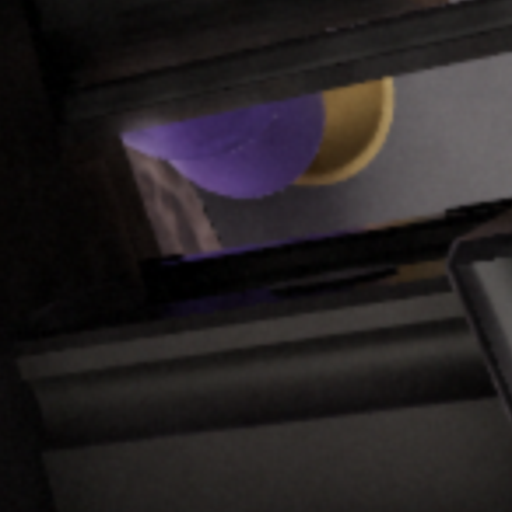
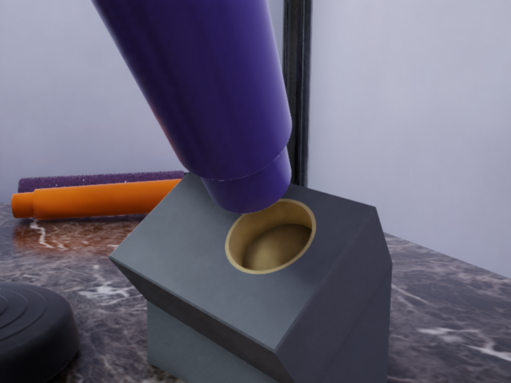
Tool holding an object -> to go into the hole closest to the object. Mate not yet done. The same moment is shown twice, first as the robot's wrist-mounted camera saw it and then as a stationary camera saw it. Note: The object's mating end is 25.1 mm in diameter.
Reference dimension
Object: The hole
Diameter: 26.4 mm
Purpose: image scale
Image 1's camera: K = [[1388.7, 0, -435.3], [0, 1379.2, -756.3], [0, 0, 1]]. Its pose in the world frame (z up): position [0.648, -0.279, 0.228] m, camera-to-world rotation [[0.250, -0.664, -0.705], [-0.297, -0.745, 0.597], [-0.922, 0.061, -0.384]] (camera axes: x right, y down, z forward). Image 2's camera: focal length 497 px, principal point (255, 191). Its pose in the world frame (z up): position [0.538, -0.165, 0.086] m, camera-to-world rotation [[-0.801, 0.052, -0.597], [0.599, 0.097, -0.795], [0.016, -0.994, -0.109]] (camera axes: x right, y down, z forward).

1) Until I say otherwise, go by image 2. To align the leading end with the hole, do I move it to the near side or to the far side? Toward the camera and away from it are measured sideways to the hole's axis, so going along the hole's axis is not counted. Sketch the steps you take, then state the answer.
Image 2: leading end at (250, 180), hole at (269, 234)
Image 1: leading end at (234, 102), hole at (284, 70)
Let g be the gap along the axis, d the offset away from image 2's camera, and s the offset to the right in image 2
s ≈ 2.3 mm
In image 2 it looks 16.4 mm out along the axis: 0.71 g + 0.7 d - 0.01 s = 16.4
In image 1 it looks 7.5 mm across the axis (down is positive): 0.91 d + 0.4 s = 7.5
Solving: g = 16.0 mm, d = 7.2 mm
So: near side

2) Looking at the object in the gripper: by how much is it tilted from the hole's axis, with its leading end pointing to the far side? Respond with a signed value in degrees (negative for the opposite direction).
13

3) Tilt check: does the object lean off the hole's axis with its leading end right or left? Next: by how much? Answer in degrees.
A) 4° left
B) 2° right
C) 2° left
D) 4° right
A
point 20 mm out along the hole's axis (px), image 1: (242, 43)
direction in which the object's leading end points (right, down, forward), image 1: [0.58, 0.70, 0.41]
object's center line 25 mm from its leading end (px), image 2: (228, 120)
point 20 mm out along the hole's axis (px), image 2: (245, 188)
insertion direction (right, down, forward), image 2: [0.35, 0.68, 0.64]
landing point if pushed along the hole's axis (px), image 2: (268, 216)
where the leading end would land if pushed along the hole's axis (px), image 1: (268, 121)
